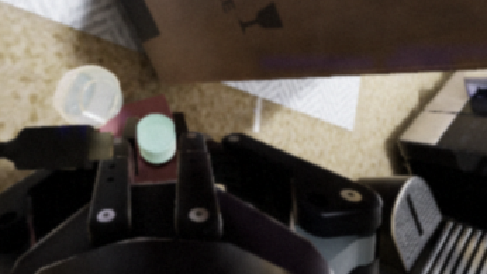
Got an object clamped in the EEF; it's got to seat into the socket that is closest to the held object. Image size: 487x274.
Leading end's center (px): [157, 145]
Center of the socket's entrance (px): [156, 148]
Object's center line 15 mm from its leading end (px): [155, 135]
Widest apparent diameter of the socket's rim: 39 px
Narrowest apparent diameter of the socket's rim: 38 px
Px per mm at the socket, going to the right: 1.5
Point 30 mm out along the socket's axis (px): [157, 131]
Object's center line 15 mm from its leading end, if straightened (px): [158, 136]
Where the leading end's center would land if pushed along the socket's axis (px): [157, 148]
